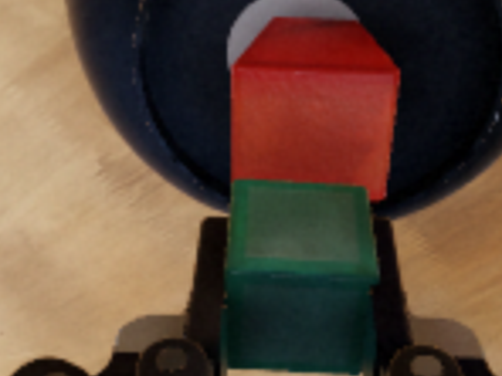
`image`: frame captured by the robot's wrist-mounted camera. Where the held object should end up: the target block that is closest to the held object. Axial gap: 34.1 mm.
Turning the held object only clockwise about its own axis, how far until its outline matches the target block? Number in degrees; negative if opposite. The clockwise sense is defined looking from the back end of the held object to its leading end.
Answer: -2
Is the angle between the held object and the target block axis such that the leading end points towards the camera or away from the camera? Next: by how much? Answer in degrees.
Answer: towards, 1°
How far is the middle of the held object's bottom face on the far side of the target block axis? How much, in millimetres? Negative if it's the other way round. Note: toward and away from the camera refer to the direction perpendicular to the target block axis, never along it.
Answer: 3
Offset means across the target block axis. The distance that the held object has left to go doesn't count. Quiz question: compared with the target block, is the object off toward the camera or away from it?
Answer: Away from it
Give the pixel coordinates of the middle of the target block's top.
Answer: (311, 137)
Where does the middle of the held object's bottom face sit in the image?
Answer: (295, 230)
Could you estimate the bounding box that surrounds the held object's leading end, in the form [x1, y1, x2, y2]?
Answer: [228, 175, 368, 280]
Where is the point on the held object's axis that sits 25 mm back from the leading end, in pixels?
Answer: (296, 310)
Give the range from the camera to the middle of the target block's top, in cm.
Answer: 21.6 cm
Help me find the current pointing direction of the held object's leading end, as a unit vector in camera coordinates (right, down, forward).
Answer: [0.02, -0.59, 0.81]
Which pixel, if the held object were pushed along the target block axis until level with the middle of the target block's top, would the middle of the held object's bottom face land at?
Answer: (296, 147)
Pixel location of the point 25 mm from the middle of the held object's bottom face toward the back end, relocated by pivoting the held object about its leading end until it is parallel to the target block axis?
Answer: (293, 308)
